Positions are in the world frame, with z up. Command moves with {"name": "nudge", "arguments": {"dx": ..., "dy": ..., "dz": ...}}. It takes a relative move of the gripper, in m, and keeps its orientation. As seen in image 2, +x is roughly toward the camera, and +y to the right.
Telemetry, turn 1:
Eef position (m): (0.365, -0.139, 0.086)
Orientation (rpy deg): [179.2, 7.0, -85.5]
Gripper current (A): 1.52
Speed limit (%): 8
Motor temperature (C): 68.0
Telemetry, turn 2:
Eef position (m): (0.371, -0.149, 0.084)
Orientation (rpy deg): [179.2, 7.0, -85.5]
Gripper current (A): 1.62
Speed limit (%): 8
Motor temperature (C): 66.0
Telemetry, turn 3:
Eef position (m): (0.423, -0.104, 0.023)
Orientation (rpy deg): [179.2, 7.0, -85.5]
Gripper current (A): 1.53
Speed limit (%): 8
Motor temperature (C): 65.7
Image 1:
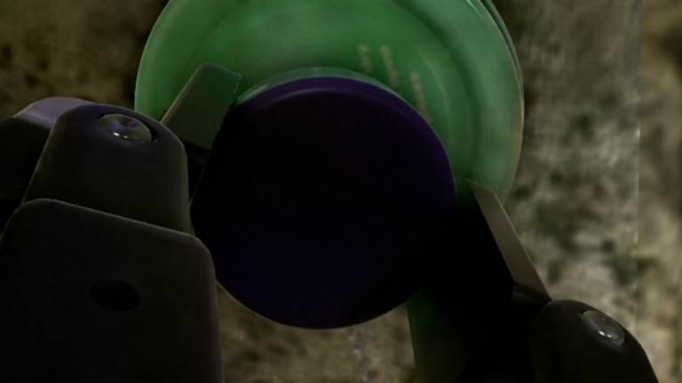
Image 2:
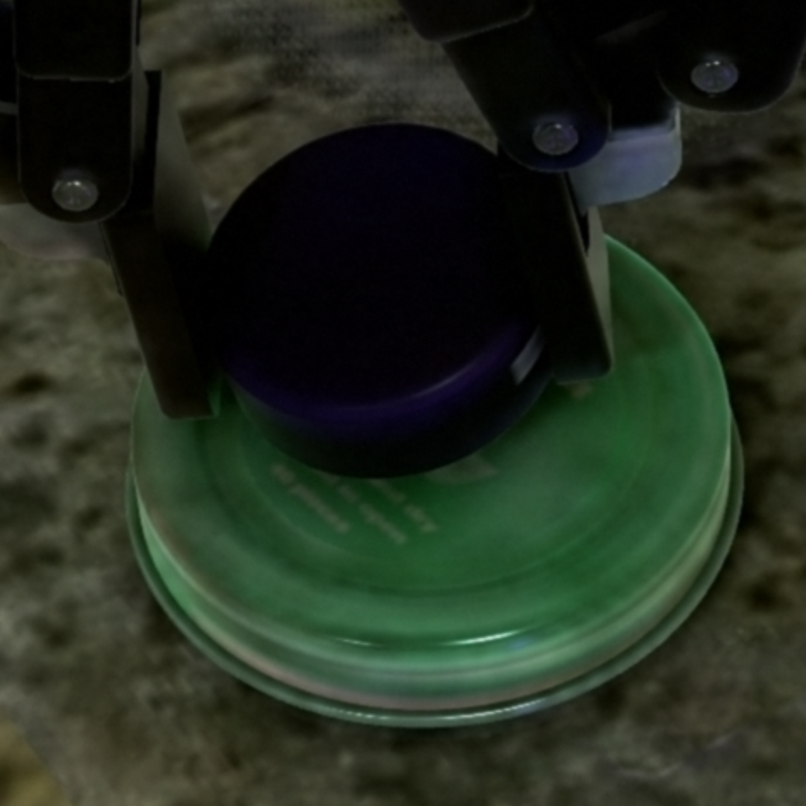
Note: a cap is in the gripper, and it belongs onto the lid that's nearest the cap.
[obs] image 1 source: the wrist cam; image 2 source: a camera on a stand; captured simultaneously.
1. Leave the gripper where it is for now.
{"name": "nudge", "arguments": {"dx": 0.000, "dy": 0.000, "dz": 0.000}}
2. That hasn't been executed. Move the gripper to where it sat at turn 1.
{"name": "nudge", "arguments": {"dx": -0.058, "dy": -0.035, "dz": 0.063}}
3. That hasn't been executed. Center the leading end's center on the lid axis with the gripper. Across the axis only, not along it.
{"name": "nudge", "arguments": {"dx": 0.005, "dy": 0.004, "dz": 0.000}}
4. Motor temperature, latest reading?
65.7 C
